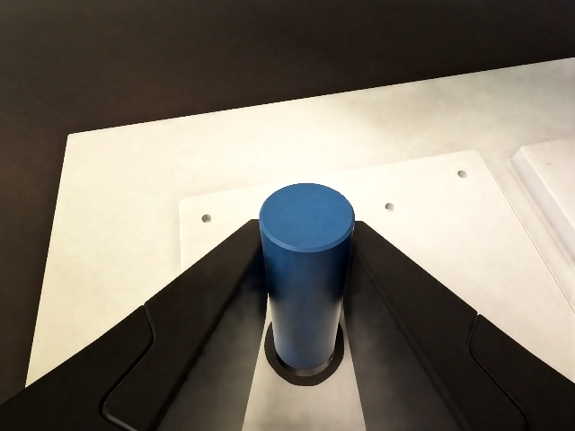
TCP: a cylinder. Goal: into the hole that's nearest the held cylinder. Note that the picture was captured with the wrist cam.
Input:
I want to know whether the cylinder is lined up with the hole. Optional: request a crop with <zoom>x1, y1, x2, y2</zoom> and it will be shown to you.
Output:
<zoom>150, 171, 410, 431</zoom>
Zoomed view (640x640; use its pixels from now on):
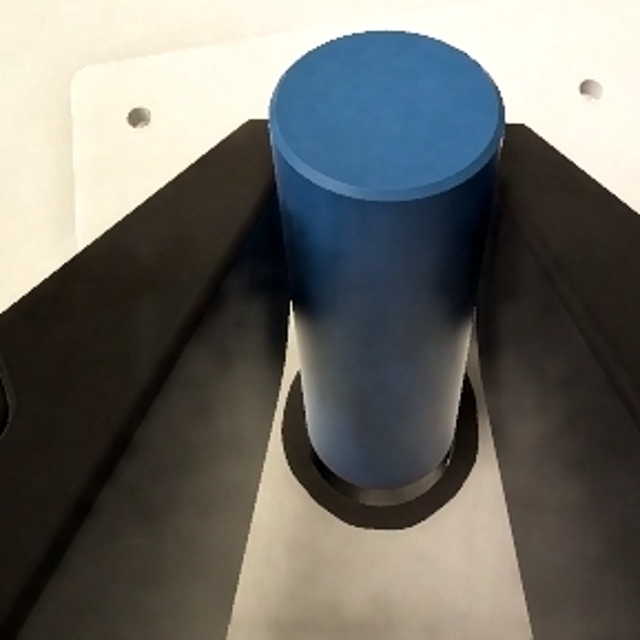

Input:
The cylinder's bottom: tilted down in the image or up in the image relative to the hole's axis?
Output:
Down

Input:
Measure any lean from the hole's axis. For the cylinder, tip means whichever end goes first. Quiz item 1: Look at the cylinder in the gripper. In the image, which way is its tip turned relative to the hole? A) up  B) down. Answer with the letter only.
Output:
B
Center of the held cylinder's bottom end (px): (380, 416)
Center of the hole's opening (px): (380, 422)
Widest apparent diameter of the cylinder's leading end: 148 px
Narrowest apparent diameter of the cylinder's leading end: 142 px
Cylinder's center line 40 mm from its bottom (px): (385, 186)
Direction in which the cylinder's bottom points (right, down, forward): [0.03, 0.69, 0.72]

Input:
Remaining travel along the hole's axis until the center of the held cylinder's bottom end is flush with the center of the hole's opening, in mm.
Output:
Hard to tell when looking along the axis: about 0 to 11 mm. A side view would settle it.
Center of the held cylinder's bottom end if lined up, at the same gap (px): (380, 417)
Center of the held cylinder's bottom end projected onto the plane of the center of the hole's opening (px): (380, 421)
